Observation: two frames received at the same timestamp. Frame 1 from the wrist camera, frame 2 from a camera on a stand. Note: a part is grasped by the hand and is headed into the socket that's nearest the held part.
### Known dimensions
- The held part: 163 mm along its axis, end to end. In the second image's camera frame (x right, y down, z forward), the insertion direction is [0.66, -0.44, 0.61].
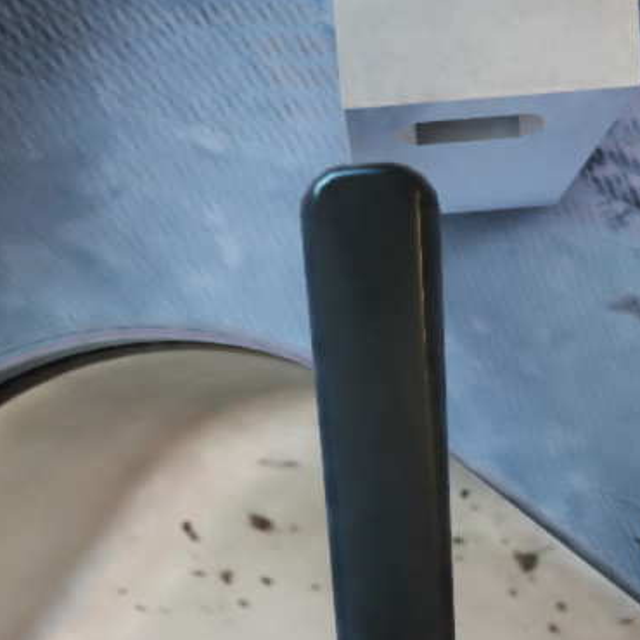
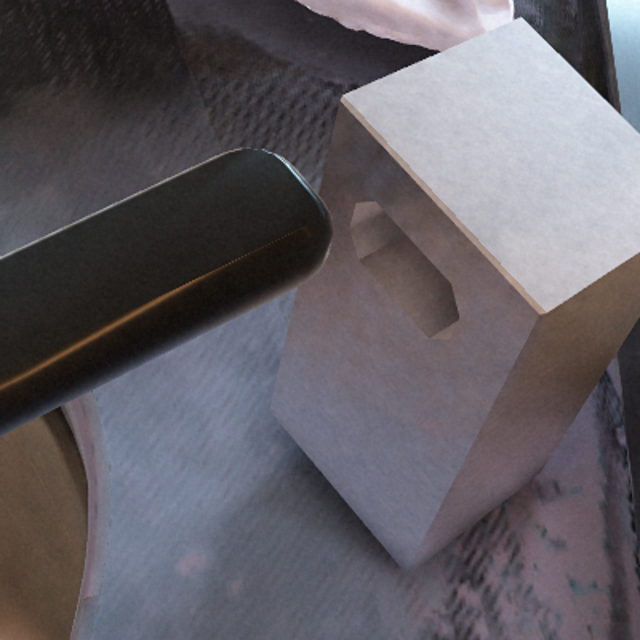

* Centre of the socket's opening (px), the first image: x=471, y=130
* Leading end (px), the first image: x=366, y=166
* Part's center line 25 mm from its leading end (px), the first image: x=377, y=363
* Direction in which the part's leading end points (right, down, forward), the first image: [-0.06, -1.00, -0.05]
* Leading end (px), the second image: x=307, y=195
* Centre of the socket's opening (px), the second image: x=402, y=271
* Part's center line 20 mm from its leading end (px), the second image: x=156, y=268
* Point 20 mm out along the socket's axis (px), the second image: x=263, y=350
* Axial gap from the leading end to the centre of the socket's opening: 3.9 mm
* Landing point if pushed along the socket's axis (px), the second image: x=333, y=182
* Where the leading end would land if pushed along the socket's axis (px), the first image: x=363, y=134
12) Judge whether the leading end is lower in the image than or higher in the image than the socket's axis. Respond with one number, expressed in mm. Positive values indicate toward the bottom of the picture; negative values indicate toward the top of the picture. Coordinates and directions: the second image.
-13.3
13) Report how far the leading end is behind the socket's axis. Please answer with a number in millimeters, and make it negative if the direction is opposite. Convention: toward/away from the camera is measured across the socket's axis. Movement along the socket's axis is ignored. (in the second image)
4.3
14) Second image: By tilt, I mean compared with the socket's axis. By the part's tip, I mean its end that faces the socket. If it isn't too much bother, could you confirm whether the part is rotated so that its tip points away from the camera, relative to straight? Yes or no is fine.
No
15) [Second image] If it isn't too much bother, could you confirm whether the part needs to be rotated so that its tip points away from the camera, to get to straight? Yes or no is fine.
Yes
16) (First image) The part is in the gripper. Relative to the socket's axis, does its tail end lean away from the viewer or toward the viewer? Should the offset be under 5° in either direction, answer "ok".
ok
